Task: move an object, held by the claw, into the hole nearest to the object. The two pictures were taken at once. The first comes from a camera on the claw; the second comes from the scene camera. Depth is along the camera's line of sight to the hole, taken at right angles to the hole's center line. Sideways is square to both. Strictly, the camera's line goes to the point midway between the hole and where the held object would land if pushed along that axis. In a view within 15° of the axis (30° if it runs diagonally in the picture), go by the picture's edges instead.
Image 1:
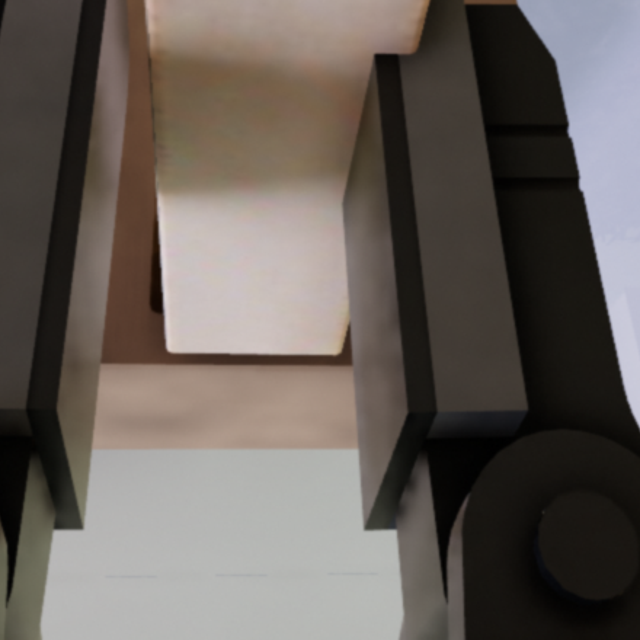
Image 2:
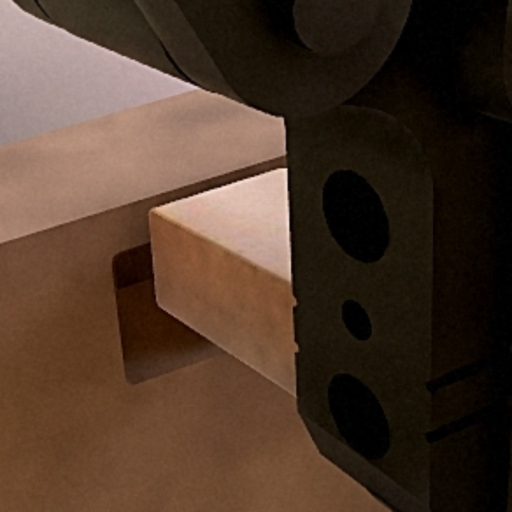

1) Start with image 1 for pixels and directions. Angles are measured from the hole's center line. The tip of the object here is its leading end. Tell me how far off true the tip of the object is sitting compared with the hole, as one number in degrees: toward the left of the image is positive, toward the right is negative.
-3.0°
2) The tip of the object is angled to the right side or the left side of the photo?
It is angled to the right side.
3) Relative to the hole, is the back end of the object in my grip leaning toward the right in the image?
No
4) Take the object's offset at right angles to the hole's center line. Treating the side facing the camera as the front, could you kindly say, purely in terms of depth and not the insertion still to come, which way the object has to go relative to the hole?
Toward the back
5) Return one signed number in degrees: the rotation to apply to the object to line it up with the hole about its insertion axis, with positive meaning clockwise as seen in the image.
-1.5
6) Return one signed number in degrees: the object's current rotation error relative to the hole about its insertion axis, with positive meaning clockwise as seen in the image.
1.5
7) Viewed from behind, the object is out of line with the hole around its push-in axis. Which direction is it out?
Clockwise
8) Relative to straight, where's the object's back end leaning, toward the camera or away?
It's leaning toward the camera.
